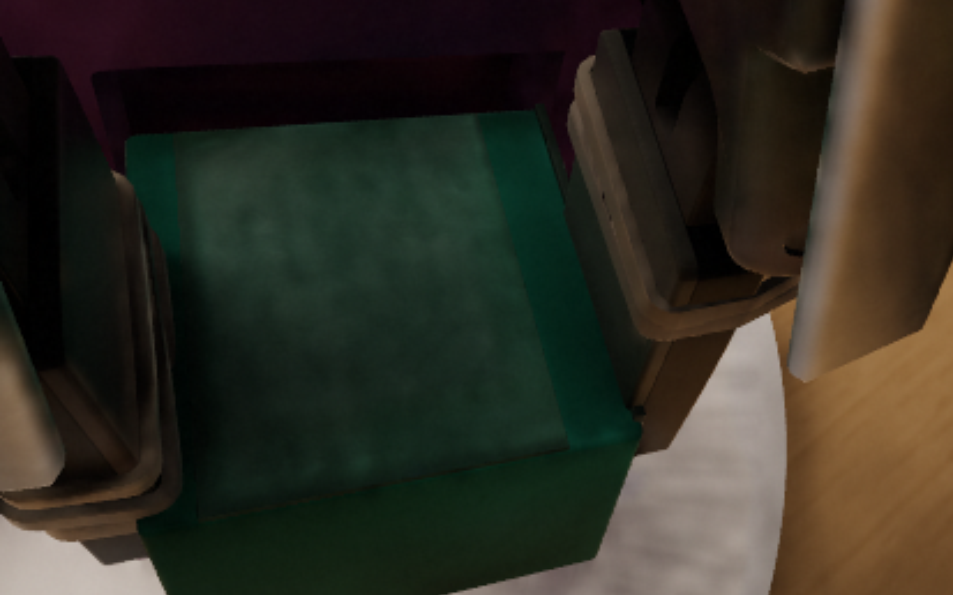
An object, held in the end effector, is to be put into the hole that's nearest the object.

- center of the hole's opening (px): (347, 164)
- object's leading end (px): (352, 205)
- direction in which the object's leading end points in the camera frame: [-0.33, -0.79, 0.52]
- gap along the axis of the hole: 3.6 mm
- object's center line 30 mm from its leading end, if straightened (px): (398, 466)
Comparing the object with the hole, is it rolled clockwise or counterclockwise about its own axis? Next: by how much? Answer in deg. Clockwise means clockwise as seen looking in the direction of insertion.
counterclockwise, 1°
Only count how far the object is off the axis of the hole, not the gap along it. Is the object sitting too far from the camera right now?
Yes
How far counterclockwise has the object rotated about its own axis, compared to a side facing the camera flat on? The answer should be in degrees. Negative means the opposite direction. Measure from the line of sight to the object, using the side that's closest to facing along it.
-4
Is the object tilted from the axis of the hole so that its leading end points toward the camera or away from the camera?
away
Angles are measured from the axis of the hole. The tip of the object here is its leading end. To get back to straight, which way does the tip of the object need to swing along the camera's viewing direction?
Toward the camera
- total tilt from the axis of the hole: 4°
